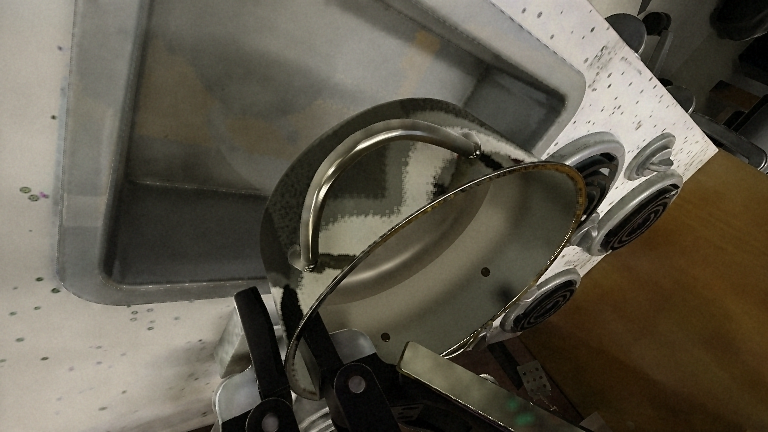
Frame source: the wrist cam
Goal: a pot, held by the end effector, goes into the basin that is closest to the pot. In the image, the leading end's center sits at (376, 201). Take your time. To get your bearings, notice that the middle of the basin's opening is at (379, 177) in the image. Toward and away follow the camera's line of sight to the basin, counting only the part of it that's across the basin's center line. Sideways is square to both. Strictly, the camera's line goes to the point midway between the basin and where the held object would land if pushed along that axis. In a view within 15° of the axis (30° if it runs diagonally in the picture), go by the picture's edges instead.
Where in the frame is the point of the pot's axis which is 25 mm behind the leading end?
(402, 237)
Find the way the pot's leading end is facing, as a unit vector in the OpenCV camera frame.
[-0.48, -0.65, 0.59]
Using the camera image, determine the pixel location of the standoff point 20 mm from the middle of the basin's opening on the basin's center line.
(397, 201)
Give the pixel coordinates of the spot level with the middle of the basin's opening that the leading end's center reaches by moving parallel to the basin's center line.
(360, 179)
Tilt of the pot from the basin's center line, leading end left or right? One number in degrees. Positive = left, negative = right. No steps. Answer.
1
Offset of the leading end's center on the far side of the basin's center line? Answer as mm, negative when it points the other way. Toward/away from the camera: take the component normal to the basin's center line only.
-8.2
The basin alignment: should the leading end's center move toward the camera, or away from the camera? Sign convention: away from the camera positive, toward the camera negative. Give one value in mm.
8.2
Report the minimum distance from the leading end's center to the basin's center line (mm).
11.9
